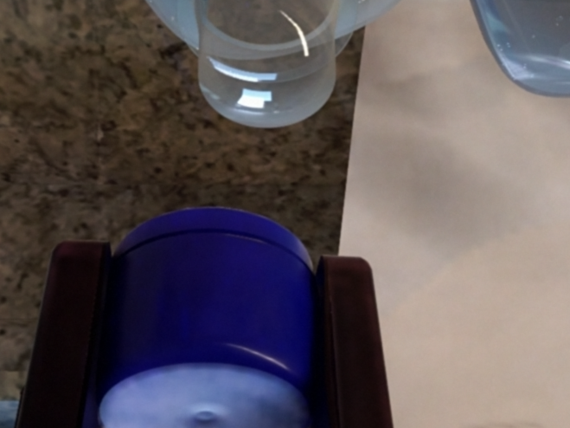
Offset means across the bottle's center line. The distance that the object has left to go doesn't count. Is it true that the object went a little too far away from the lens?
Yes
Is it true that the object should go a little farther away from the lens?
No
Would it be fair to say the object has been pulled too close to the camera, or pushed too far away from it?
pushed
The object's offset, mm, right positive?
-7.5 mm
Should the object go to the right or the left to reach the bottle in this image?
The right
